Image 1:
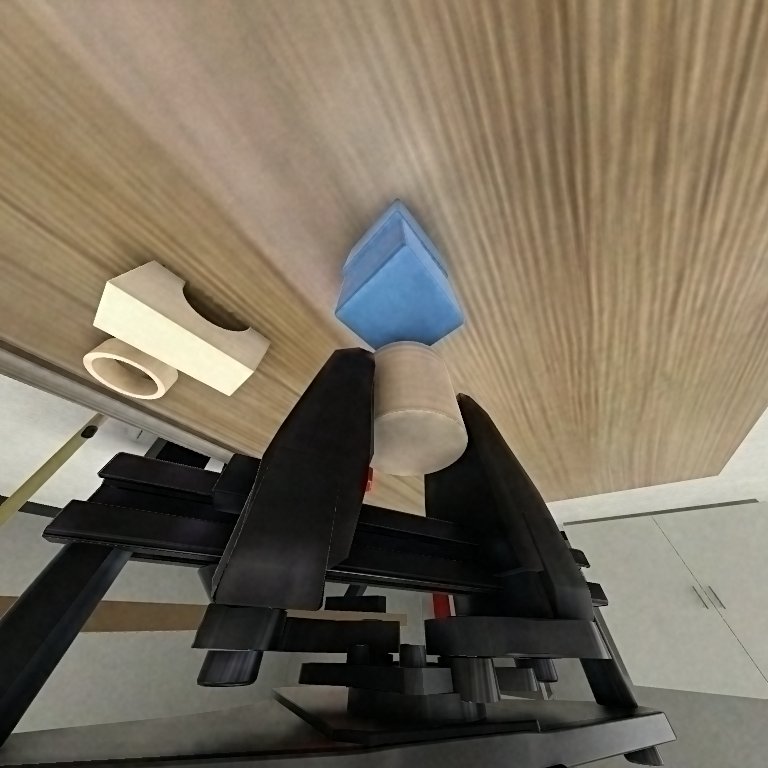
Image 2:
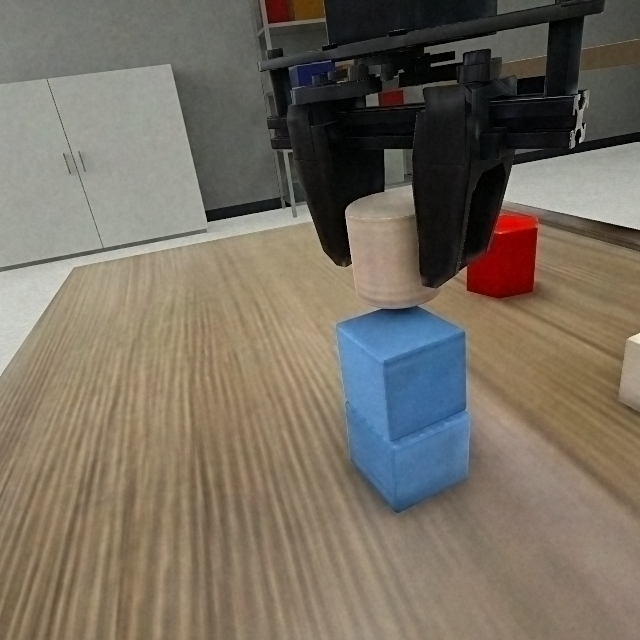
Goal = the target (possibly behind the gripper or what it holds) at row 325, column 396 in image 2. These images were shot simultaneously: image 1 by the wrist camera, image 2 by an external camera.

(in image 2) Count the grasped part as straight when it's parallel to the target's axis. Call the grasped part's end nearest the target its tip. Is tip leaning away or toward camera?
away
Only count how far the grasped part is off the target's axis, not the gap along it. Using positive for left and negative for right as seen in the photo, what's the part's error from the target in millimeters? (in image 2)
-2 mm
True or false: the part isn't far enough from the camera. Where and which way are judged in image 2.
False
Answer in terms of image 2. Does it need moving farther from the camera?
No.
